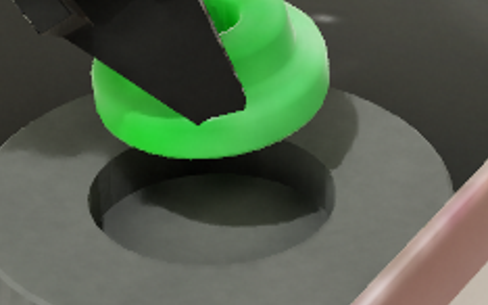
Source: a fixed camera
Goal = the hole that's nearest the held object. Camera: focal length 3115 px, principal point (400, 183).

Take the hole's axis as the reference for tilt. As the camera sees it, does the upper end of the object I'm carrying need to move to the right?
Yes

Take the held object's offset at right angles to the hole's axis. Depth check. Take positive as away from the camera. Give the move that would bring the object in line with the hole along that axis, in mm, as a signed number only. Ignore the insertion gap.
-4.8

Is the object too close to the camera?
No.

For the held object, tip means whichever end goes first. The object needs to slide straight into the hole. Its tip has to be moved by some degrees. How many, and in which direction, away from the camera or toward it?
3 degrees, toward the camera.

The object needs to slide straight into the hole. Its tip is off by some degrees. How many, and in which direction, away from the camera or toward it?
3 degrees, away from the camera.
